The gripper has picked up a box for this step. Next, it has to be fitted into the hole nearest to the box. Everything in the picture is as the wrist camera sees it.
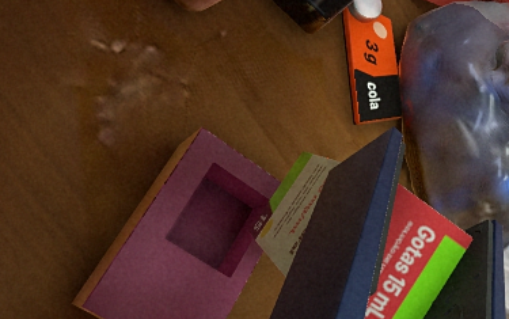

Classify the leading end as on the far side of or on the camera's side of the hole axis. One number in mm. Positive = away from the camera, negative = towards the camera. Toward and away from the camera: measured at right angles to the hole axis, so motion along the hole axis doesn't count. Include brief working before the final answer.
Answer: Leading end at (308, 212), hole at (221, 219)
Gap along the axis ≈ 37.6 mm
Pushed straight in, it lands at (272, 220)
Its miss has a component of 49.0 px away from the camera
Scale that way ≈ 2.1 px/mm
Offset = 49.0 / 2.1 = 23.3 mm
Answer: 23.3
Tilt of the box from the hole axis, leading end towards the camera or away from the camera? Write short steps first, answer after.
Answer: Leading end at (308, 212)
50 mm back along its center line: (347, 238)
If it were straight, that would be at (372, 197)
The difference has a component of 30.3 px towards the camera
At about 2.57 px/mm, that's 30.3 / 2.57 = 11.8 mm
Its back end leans asin(11.8 / 50) = 14° that way, so its leading end points away from the camera
Answer: away
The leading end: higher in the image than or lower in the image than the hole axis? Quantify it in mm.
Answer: lower, 6.4 mm
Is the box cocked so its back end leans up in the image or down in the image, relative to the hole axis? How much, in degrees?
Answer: down, 13 deg
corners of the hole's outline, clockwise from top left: (213, 161), (273, 202), (230, 278), (164, 238)
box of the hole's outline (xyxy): [164, 161, 273, 278]
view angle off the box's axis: 18 deg
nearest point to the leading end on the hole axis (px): (251, 210)
